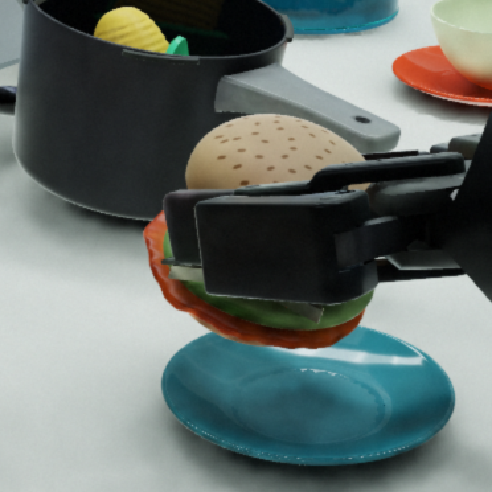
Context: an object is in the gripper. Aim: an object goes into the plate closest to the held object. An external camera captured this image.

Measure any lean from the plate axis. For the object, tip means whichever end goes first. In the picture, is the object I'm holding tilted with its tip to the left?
Yes

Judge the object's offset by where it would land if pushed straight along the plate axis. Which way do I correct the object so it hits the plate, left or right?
right

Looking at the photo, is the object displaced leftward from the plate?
Yes

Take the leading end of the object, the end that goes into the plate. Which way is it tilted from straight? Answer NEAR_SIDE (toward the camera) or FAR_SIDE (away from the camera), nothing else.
FAR_SIDE

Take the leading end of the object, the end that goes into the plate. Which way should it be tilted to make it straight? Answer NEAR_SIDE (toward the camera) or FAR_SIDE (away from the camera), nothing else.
NEAR_SIDE

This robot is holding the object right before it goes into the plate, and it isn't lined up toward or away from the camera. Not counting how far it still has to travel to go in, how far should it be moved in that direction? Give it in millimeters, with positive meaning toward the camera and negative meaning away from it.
+17.2 mm
